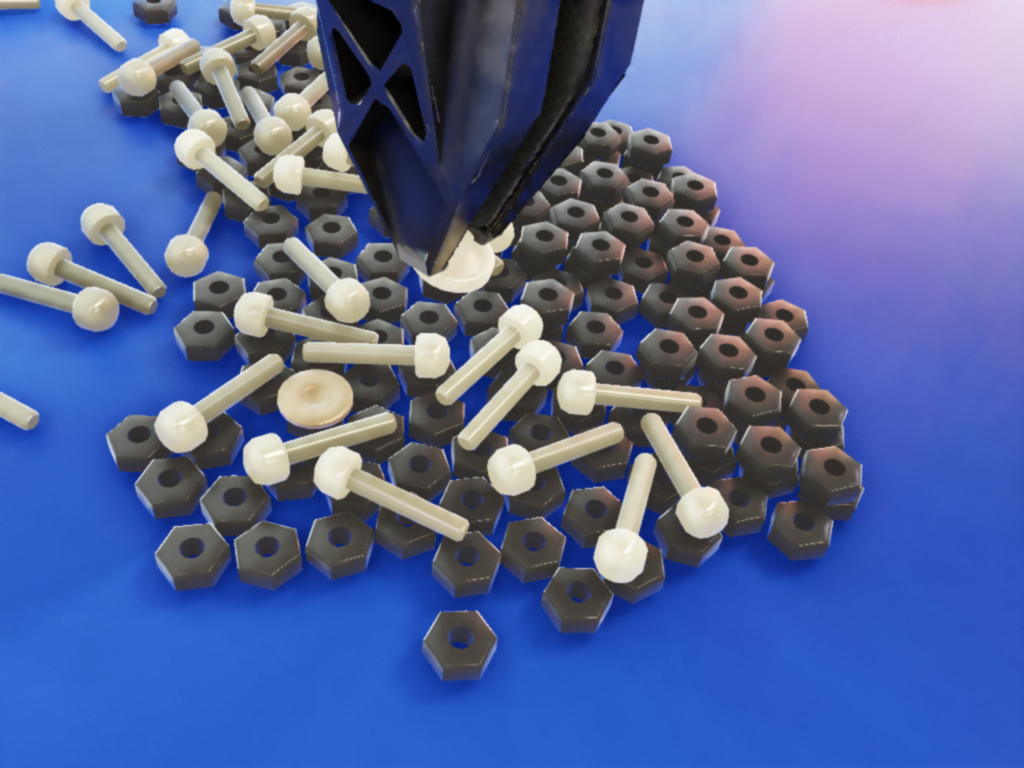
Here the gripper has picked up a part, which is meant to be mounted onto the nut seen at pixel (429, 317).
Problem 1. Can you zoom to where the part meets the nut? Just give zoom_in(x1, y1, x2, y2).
zoom_in(300, 180, 580, 460)
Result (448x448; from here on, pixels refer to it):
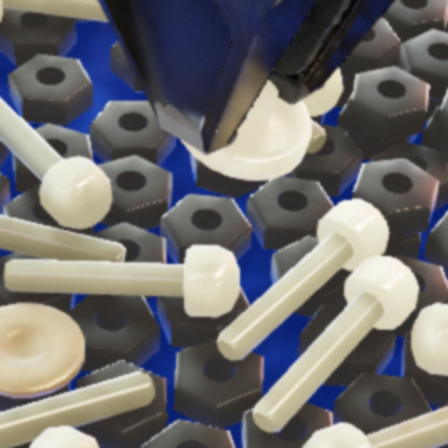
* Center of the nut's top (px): (206, 219)
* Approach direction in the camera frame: [-0.10, 0.69, 0.72]
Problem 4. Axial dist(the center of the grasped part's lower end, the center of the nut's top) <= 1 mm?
No
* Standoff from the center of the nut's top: 15.1 mm
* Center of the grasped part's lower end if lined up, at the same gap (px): (213, 91)
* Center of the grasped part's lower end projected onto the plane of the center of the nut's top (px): (232, 256)
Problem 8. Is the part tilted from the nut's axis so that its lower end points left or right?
Left
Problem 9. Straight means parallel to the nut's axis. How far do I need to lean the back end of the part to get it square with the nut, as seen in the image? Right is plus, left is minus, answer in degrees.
-11°
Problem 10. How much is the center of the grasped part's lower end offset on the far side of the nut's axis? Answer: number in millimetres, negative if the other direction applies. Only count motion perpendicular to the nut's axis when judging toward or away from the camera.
-4.7
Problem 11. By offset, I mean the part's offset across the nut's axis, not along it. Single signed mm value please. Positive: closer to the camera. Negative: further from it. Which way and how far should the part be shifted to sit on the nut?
-4.7
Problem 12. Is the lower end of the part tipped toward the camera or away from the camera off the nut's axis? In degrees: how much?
6° away
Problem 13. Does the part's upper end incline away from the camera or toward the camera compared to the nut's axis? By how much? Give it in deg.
6° toward
